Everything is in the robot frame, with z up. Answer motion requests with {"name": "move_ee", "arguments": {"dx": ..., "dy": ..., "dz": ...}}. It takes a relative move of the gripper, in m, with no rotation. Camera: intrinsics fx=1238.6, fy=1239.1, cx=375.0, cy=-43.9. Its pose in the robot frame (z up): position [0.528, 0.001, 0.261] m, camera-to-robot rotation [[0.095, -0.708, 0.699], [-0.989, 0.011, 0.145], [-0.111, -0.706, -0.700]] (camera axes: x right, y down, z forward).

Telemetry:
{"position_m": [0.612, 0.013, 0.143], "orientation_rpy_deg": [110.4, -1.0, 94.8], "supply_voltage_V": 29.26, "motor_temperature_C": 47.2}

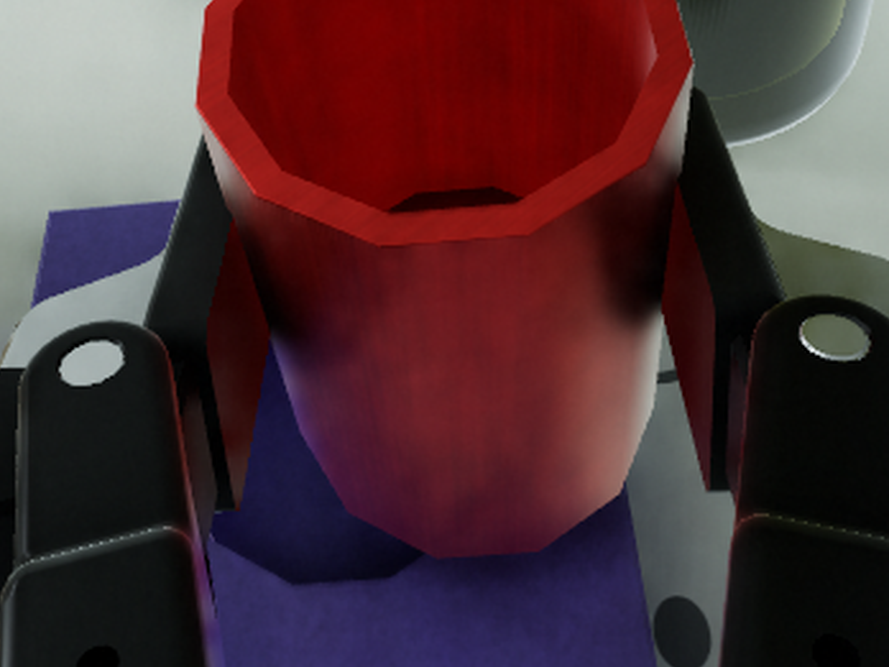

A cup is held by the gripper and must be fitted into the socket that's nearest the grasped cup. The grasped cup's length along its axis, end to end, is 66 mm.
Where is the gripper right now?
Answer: [0.612, 0.013, 0.143]

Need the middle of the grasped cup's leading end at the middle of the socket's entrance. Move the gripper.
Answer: {"name": "move_ee", "arguments": {"dx": 0.000, "dy": 0.018, "dz": -0.009}}
